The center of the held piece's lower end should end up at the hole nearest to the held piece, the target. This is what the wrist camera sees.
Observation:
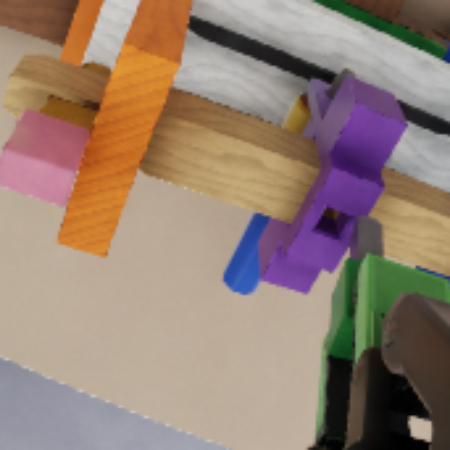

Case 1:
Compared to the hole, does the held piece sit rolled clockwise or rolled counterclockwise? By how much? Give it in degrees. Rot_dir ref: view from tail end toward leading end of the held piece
Unclear from this view: probably between 9 deg clockwise and 20 deg counterclockwise. A closer look or another angle would help.

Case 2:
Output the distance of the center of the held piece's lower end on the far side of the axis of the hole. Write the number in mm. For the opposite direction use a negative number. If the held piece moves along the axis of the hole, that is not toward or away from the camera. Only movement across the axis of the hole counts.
0.0

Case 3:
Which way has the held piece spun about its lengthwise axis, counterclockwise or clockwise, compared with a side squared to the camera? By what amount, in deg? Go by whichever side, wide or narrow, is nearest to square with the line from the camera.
Can't tell exactly from this view: somewhere between 37 deg clockwise and 7 deg clockwise. I'd look again from closer, or from another side.

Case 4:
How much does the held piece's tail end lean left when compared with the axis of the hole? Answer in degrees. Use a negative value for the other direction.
+9

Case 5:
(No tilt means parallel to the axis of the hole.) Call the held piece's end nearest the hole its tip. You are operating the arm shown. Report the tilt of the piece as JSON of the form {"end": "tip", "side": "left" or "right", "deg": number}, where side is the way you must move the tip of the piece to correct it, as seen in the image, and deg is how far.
{"end": "tip", "side": "left", "deg": 9}

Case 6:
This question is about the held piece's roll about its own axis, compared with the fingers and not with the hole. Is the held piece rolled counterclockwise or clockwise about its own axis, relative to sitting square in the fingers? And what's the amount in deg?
Hard to tell from this view: somewhere between 1 deg clockwise and 28 deg counterclockwise. I'd look again from closer, or from another side.

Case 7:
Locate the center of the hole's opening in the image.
(333, 223)

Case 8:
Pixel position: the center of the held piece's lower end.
(366, 222)

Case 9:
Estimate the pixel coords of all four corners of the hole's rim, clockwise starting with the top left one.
(326, 207), (353, 216), (339, 239), (313, 230)

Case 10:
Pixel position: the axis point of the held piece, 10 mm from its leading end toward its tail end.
(366, 242)

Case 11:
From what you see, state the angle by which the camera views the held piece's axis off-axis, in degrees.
36

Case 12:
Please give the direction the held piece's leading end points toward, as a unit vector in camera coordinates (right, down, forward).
[0.01, -0.61, 0.80]

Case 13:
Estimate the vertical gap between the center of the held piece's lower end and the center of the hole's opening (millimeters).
3.6

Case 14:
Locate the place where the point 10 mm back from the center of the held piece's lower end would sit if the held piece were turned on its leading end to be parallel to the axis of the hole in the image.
(371, 241)

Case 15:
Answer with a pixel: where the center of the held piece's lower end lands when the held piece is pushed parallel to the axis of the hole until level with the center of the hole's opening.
(364, 215)
